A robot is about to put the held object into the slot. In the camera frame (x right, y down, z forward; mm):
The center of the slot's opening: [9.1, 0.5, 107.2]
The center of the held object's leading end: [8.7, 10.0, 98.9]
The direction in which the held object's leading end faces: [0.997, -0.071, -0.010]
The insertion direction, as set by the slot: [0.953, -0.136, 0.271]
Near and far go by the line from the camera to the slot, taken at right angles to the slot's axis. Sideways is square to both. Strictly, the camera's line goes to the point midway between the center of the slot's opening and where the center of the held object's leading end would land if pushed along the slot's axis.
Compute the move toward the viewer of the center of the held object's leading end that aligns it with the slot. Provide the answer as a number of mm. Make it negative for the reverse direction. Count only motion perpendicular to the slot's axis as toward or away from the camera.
-6.8
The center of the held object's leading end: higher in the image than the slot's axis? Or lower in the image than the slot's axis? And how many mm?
9.9 mm lower
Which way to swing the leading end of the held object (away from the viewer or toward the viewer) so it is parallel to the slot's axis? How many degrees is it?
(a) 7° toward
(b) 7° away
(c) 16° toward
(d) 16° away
d
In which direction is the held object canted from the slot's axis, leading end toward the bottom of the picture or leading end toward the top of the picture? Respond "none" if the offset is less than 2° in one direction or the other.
Down
